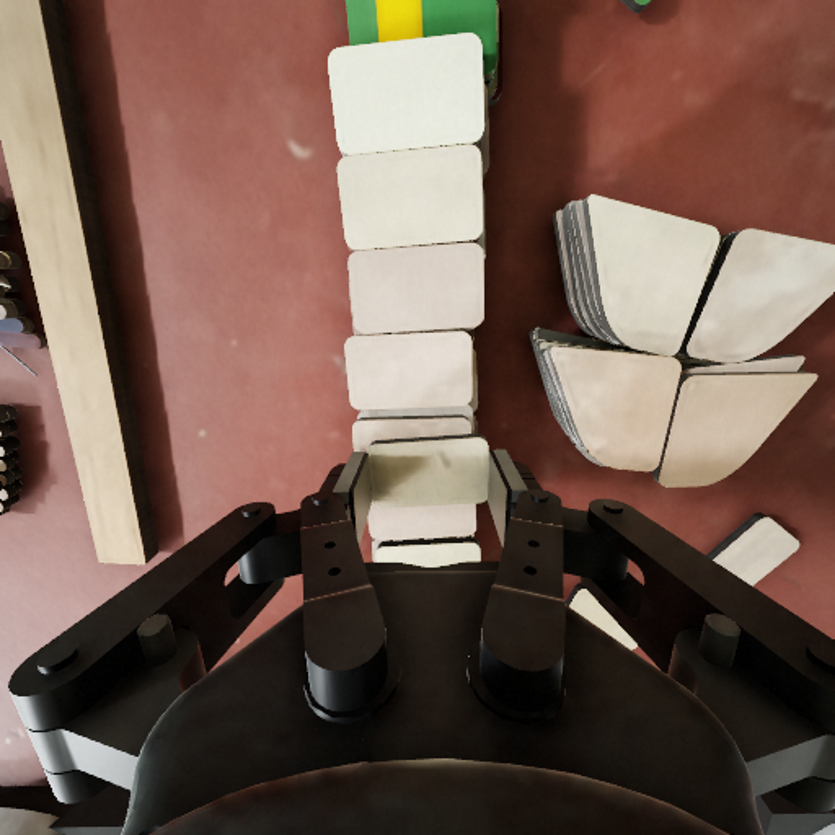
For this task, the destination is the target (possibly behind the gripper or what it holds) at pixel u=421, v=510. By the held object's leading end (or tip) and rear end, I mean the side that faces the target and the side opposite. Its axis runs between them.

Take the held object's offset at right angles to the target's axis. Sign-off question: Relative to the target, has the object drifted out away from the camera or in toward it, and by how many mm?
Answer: In toward the camera, 22.0 mm
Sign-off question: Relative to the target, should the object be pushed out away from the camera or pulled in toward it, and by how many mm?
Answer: Out away from the camera, 22.0 mm
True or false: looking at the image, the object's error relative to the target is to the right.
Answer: True
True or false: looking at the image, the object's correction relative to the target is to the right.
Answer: False
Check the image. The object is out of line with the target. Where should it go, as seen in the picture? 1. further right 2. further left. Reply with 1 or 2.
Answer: 2
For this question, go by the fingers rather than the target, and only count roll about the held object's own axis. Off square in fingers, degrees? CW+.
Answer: -3°
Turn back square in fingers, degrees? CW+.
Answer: +3°
